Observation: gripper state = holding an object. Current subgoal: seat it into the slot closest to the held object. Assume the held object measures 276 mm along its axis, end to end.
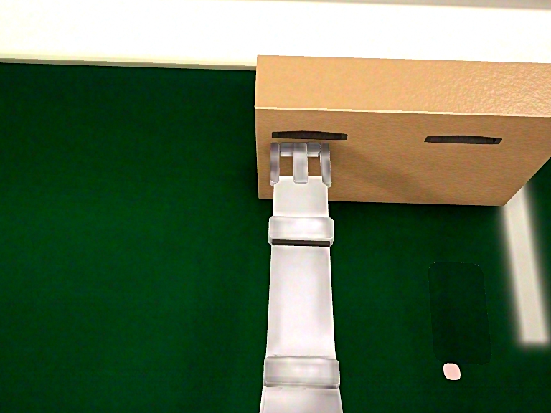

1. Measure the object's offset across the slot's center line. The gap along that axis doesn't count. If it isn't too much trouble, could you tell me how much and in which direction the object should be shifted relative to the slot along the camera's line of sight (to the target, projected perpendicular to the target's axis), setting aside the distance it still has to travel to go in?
2.0 mm toward the camera
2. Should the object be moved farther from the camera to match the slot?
No
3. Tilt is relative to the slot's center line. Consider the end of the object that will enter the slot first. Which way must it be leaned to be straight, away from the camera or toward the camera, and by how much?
Toward the camera, 10.4°
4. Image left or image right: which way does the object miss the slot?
Image left
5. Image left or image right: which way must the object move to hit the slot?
Image right
